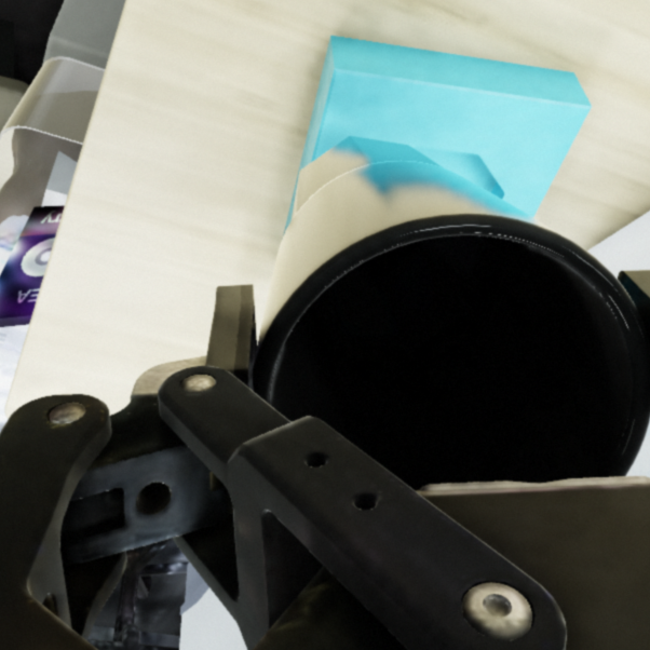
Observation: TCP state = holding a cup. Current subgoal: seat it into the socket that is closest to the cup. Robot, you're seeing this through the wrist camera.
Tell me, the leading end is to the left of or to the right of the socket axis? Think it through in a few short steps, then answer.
Leading end at x=365, y=209, socket at x=425, y=207
Gap along the axis ≈ 27.3 mm
Pushed straight in, it lands at x=358, y=160
Its miss has a component of 57.9 px to the left
Scale that way ≈ 2.61 px/mm
Offset = 57.9 / 2.61 = 22.2 mm
So: left
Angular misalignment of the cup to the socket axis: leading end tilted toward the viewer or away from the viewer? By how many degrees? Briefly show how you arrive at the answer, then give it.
If it were straight, the cup would be seen about 43° from end-on
It's seen about 18° from end-on
Its back end leans 43 - 18 = 25° toward the viewer, so its leading end points away from the viewer
So: away, 25°
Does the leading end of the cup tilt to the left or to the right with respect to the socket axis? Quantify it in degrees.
left, 6°
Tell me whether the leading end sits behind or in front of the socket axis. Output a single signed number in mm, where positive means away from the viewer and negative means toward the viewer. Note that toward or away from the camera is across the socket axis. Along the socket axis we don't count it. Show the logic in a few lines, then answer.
Leading end at x=365, y=209, socket at x=425, y=207
Gap along the axis ≈ 27.3 mm
Pushed straight in, it lands at x=358, y=160
Its miss has a component of 57.8 px toward the viewer
Scale that way ≈ 1.95 px/mm
Offset = 57.8 / 1.95 = 29.6 mm
So: -29.6
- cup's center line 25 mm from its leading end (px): x=375, y=232
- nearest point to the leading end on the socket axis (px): x=436, y=256
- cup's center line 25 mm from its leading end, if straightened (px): x=371, y=260
